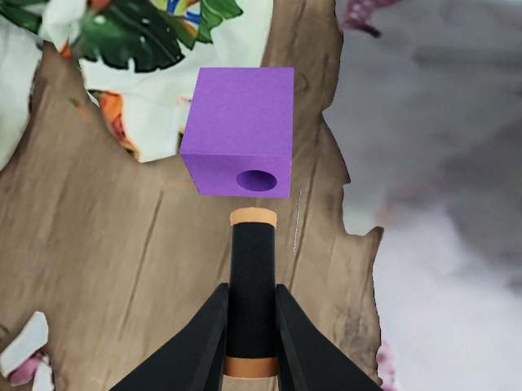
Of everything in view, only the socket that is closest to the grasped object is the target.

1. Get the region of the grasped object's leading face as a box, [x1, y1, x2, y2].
[230, 206, 276, 221]

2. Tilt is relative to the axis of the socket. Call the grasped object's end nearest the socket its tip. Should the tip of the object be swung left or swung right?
It should be swung right.

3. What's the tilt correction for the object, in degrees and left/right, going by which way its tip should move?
4° right

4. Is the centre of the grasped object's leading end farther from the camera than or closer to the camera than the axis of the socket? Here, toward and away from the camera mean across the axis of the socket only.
Closer

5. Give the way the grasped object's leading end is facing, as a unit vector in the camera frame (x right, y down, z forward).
[0.01, -0.93, 0.38]

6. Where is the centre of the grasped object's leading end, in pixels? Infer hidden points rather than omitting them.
(253,214)

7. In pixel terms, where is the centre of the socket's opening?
(256,181)

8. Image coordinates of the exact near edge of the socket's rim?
(257,170)

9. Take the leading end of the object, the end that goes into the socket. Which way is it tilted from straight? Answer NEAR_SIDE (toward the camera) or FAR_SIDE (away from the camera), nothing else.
NEAR_SIDE

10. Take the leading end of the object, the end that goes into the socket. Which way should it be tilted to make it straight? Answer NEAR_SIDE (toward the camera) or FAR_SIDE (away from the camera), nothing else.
FAR_SIDE

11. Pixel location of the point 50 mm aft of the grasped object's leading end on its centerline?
(251,351)

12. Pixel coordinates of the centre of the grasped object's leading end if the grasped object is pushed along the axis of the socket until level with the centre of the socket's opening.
(257,170)
